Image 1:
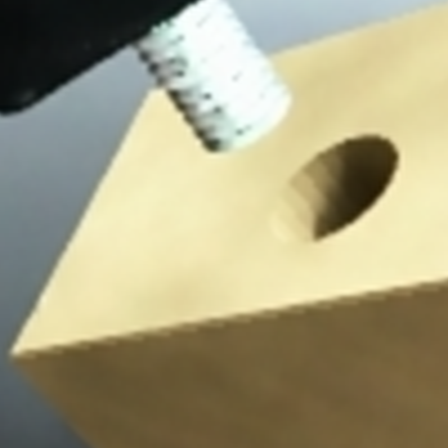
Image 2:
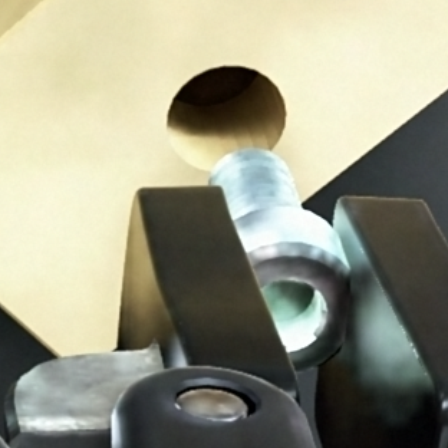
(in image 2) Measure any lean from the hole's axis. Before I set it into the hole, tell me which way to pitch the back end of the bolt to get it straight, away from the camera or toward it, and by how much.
Away from the camera by 5°
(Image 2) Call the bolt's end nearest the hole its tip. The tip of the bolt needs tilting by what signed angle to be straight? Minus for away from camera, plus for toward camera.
+5°
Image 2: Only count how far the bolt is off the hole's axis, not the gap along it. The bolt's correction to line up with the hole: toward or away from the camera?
Toward
